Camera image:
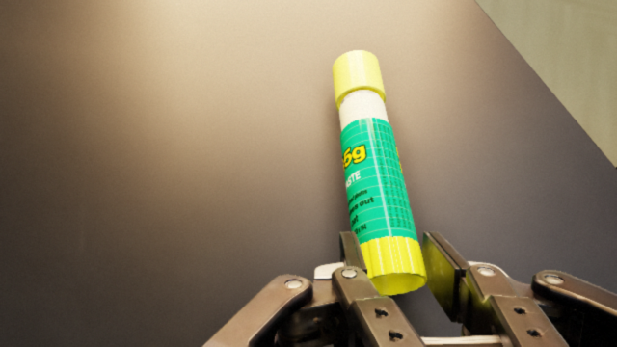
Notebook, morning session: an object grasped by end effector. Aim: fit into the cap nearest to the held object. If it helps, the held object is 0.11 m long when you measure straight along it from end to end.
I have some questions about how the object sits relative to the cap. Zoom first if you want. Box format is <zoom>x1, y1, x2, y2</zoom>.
<zoom>250, 20, 480, 250</zoom>
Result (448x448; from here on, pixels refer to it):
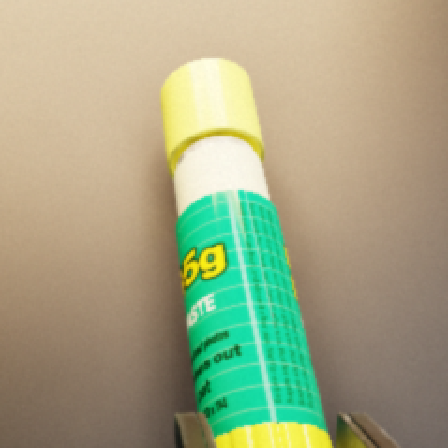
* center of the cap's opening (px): (215, 161)
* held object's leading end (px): (215, 164)
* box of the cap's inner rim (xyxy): [172, 131, 260, 189]
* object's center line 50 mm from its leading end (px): (239, 297)
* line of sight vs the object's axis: 46 deg
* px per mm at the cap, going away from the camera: 2.1
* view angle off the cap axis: 51 deg
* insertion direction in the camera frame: [-0.05, -0.87, 0.49]
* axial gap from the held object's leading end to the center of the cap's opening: 1.5 mm
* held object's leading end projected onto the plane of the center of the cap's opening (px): (215, 160)
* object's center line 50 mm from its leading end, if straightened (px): (238, 306)
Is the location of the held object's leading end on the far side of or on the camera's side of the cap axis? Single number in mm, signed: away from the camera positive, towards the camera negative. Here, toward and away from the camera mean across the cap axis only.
-0.5
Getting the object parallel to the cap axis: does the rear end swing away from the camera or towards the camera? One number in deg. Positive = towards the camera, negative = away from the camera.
-5
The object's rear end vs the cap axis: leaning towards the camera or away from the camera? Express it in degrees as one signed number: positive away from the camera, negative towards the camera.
-5
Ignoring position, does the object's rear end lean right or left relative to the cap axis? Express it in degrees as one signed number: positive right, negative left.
1
